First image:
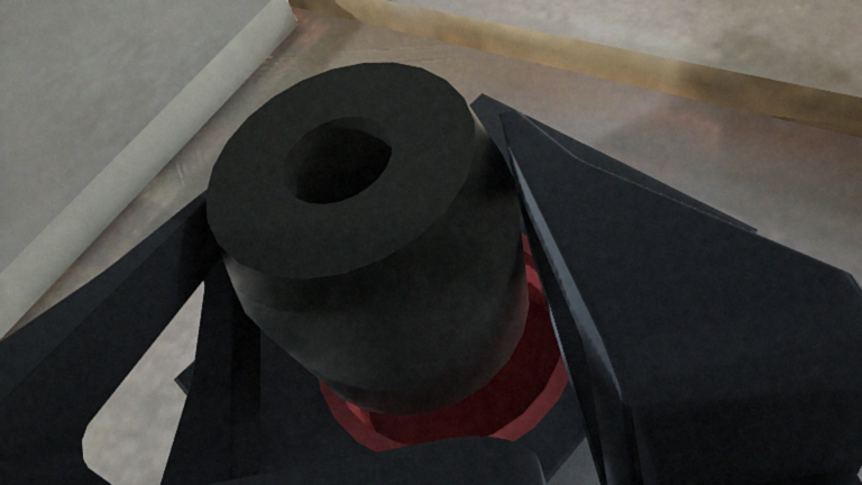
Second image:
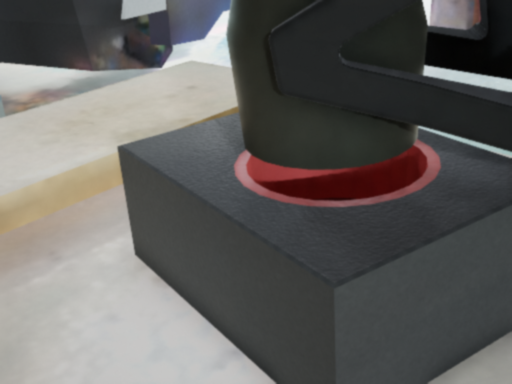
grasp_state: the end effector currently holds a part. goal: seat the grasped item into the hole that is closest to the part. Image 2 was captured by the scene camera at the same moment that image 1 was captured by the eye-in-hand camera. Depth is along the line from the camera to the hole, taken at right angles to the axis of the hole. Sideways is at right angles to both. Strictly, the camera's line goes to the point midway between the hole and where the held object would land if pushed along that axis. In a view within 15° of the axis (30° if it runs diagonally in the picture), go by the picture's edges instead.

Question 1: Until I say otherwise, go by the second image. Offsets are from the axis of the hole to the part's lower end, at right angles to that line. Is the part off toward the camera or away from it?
toward

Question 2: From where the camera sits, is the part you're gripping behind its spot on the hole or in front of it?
In front

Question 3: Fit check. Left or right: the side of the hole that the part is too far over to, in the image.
Left

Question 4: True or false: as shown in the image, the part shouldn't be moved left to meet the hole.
True
